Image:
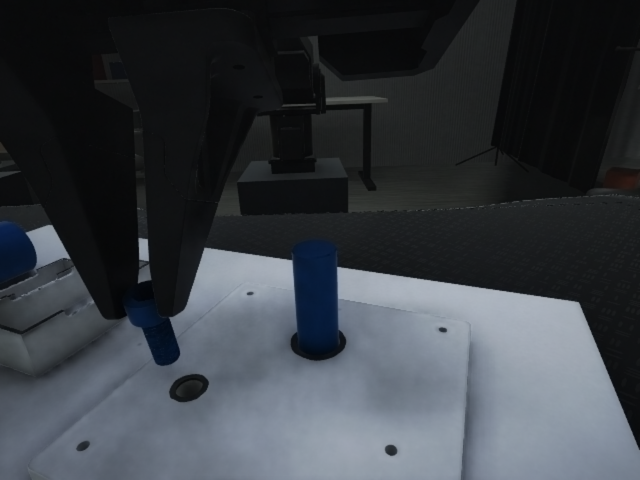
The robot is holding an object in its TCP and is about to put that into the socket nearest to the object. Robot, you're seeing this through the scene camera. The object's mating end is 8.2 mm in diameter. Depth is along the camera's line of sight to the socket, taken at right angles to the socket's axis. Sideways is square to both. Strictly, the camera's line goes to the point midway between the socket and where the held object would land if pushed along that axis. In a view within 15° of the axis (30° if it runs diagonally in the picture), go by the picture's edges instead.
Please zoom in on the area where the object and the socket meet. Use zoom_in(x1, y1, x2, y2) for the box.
zoom_in(70, 250, 260, 440)
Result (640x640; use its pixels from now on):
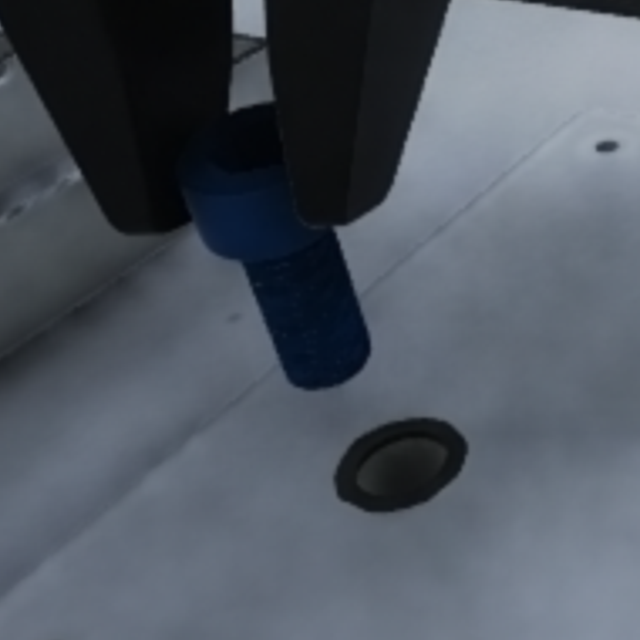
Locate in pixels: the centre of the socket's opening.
[401, 462]
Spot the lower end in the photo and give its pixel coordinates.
[329, 359]
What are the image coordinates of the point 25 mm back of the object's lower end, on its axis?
[262, 170]
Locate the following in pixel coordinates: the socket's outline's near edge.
[408, 492]
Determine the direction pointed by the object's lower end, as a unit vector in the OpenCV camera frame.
[0.02, 0.84, 0.54]
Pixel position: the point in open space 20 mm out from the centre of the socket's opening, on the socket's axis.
[366, 298]
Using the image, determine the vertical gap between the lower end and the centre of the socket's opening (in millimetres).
11 mm
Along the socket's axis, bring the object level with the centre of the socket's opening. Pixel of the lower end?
[348, 442]
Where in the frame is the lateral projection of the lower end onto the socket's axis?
[383, 378]
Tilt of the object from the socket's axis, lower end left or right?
Right
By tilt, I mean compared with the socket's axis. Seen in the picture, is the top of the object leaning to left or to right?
left
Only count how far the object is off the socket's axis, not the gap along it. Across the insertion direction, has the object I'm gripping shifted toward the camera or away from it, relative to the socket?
It has shifted away from the camera.
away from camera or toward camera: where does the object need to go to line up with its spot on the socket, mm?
toward camera, 6 mm
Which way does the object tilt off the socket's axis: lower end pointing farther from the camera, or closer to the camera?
Farther
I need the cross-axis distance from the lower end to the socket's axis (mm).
7 mm
